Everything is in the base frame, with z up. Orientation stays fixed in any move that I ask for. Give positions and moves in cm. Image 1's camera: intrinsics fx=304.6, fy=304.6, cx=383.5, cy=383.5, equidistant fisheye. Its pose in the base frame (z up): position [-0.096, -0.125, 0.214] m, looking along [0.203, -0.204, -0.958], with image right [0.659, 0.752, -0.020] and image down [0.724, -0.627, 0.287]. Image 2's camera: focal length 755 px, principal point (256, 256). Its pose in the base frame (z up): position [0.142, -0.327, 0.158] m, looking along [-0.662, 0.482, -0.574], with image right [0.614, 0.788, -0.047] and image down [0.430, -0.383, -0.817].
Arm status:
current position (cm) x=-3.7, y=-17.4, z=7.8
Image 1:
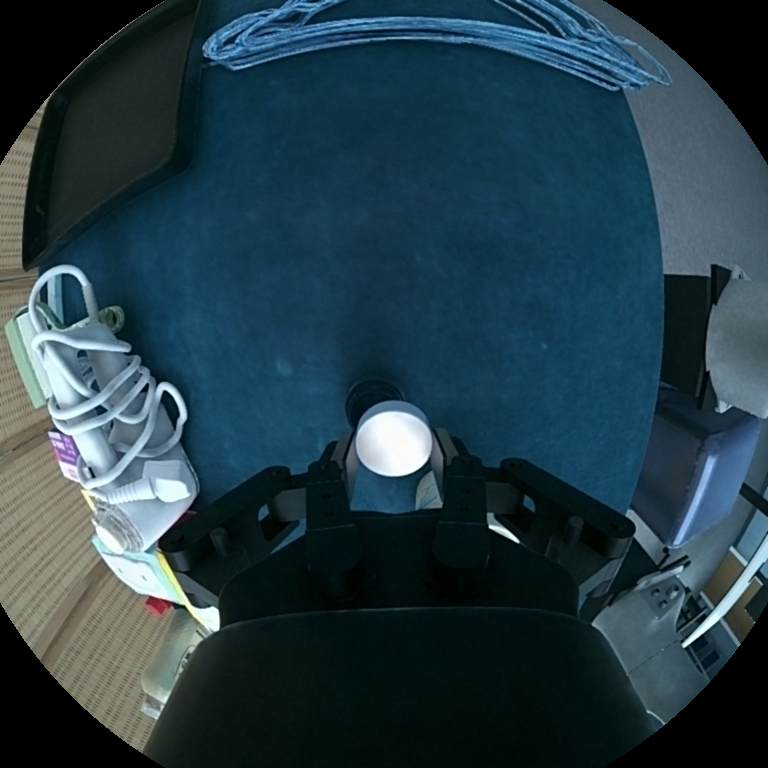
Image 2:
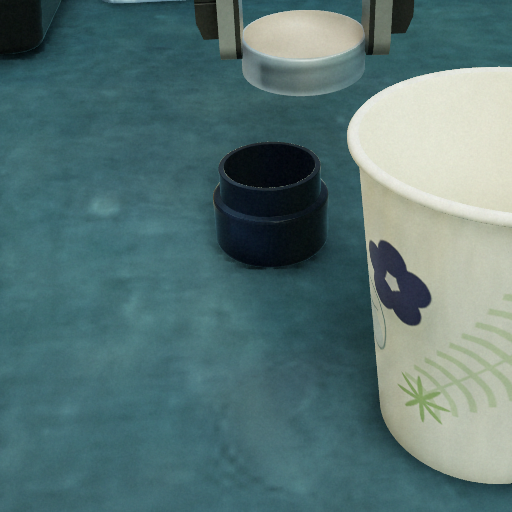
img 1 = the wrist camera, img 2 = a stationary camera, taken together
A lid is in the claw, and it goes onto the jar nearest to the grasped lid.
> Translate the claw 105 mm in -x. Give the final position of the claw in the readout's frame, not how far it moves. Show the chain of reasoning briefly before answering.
Now at x=-3.7, y=-17.4, z=7.8
Move by x=-10.5, y=0.0, z=0.0
x: -3.7 - 10.5 = -14.2
y: -17.4 + 0.0 = -17.4
z: 7.8 + 0.0 = 7.8
Answer: x=-14.2, y=-17.4, z=7.8

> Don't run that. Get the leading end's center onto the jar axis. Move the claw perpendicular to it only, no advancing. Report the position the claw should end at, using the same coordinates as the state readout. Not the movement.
x=-4.3, y=-18.5, z=7.8
